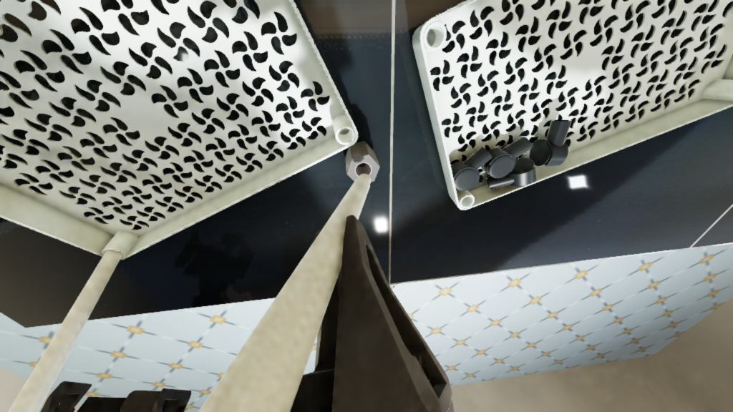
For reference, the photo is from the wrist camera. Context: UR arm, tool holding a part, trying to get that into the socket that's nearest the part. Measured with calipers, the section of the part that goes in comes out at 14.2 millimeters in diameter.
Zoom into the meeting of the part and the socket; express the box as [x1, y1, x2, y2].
[320, 130, 420, 230]
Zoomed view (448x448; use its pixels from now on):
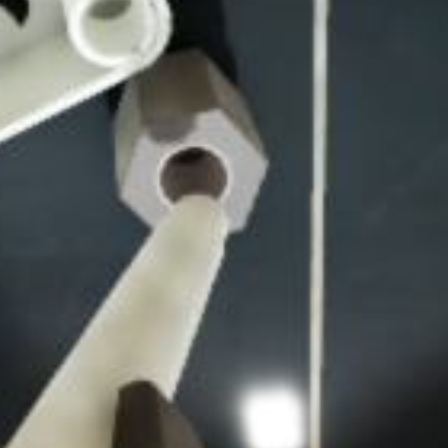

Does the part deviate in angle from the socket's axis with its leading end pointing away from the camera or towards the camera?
away

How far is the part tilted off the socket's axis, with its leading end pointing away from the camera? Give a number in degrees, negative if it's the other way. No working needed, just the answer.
+14.0

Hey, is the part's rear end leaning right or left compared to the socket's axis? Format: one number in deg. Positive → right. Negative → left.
-9.9

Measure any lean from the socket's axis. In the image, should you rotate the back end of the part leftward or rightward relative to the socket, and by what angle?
Rightward, 9.9°

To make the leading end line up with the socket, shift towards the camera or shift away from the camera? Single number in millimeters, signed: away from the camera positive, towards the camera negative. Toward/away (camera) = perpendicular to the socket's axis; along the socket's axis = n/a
-2

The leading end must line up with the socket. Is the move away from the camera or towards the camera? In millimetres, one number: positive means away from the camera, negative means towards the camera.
-2
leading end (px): (199, 222)
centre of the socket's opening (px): (193, 179)
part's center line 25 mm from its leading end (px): (183, 254)
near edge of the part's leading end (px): (193, 193)
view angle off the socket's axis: 23.6 degrees
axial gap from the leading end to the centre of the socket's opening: 18 mm
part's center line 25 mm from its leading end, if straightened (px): (211, 278)
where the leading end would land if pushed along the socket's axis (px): (191, 188)
